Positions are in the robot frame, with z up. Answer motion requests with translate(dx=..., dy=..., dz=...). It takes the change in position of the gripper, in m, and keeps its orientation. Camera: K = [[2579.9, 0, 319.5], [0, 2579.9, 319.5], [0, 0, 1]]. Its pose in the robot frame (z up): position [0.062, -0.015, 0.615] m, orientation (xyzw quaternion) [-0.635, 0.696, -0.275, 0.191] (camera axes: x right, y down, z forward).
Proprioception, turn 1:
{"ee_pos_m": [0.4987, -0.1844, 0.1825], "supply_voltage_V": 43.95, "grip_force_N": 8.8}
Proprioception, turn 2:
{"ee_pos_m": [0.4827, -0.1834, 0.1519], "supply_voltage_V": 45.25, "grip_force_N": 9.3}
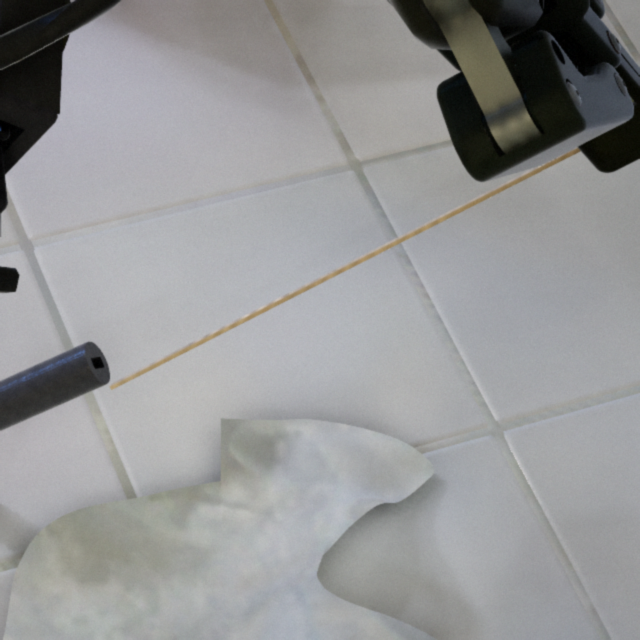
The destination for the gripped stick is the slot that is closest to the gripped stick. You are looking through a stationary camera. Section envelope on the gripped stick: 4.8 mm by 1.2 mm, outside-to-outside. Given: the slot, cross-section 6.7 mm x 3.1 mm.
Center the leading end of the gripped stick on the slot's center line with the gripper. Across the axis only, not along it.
translate(dx=0.0076, dy=0.0014, dz=0.0021)

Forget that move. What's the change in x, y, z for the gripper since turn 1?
[-0.0160, 0.0010, -0.0306]

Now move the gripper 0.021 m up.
translate(dx=0.0000, dy=0.0000, dz=0.0210)

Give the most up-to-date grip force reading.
9.3 N
